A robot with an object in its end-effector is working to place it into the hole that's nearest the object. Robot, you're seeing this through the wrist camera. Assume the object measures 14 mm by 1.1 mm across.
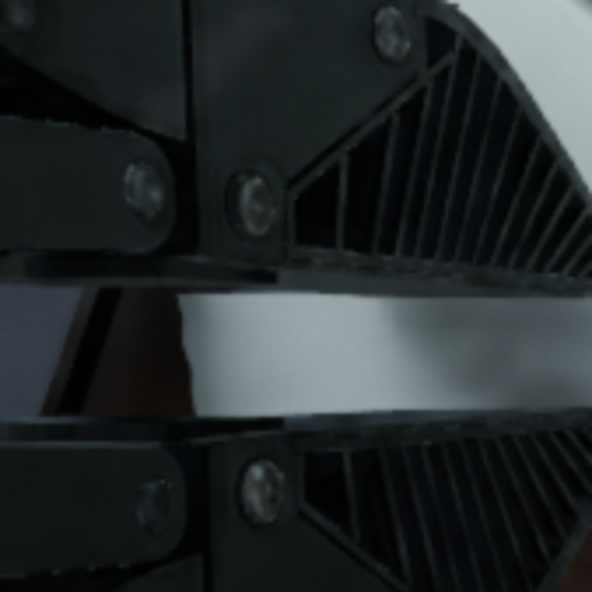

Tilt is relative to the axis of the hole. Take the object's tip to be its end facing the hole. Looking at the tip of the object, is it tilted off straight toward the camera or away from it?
Away
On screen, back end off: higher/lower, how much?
Higher, 12°
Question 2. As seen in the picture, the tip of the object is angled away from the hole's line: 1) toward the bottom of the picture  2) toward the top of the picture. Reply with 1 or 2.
1
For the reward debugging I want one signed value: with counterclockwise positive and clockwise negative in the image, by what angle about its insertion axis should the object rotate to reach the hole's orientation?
-25°
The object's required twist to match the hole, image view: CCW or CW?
CW
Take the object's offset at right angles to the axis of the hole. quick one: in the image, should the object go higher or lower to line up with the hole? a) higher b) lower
b
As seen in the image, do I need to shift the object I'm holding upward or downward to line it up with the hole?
downward
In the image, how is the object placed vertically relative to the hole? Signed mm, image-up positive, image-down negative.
+1 mm
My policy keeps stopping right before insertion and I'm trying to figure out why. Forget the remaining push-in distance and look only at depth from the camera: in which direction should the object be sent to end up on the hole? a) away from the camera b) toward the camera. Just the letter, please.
b
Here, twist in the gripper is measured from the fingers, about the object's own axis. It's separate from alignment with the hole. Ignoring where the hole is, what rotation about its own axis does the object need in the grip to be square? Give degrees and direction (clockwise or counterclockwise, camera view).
11° clockwise
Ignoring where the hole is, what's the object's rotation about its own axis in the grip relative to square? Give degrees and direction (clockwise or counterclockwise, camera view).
11° counterclockwise
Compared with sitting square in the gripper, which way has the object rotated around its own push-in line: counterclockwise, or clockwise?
It has rotated counterclockwise, by 11 degrees.
